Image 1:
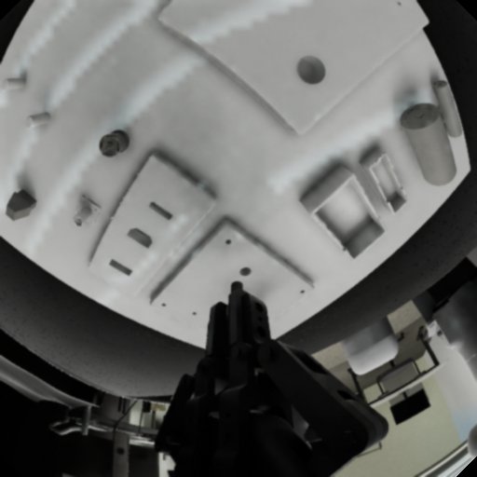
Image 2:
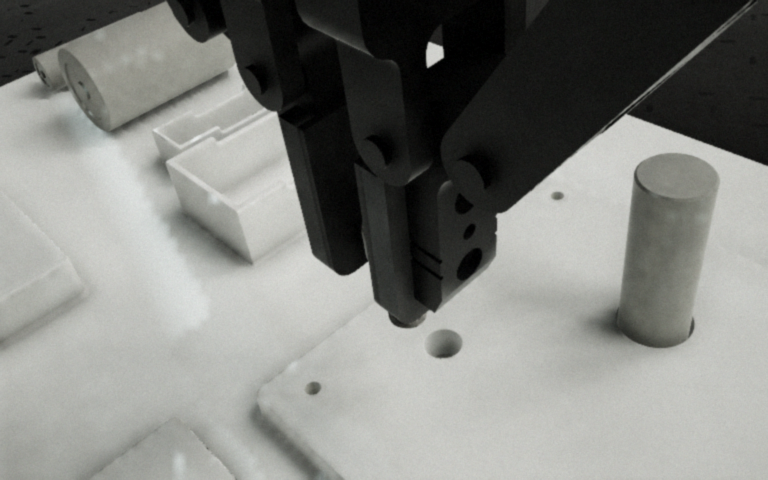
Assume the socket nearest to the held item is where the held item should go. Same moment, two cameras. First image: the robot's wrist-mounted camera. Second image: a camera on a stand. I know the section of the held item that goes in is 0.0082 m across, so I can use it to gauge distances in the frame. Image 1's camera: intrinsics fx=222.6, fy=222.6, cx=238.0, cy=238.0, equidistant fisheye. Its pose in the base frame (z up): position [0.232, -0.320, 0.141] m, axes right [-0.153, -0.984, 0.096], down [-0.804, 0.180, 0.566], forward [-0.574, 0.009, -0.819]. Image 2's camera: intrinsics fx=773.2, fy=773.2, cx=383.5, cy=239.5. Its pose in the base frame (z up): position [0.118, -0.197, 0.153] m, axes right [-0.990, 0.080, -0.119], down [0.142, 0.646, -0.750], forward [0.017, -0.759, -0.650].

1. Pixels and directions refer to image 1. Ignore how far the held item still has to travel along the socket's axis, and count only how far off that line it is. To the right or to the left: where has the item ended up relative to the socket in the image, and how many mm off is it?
To the left, 8 mm
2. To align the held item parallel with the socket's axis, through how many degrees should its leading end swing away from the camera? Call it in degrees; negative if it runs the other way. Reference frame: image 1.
0.3
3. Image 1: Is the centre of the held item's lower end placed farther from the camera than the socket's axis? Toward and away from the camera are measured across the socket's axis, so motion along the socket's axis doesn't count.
No
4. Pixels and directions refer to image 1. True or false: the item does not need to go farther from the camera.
False
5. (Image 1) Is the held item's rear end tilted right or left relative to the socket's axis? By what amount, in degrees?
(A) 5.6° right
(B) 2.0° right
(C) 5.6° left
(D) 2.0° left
C
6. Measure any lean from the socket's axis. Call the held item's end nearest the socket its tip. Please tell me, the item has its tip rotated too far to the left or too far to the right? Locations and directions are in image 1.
Too far to the right.
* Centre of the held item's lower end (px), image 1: (236, 284)
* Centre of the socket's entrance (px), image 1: (245, 271)
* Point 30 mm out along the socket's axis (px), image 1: (250, 301)
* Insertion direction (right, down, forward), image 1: [-0.10, -0.57, 0.82]
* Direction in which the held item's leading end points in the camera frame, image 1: [0.00, -0.58, 0.81]
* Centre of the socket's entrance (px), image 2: (442, 343)
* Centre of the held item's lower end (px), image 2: (407, 314)
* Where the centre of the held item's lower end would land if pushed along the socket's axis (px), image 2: (416, 371)
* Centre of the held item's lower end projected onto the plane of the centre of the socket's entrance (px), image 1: (234, 266)
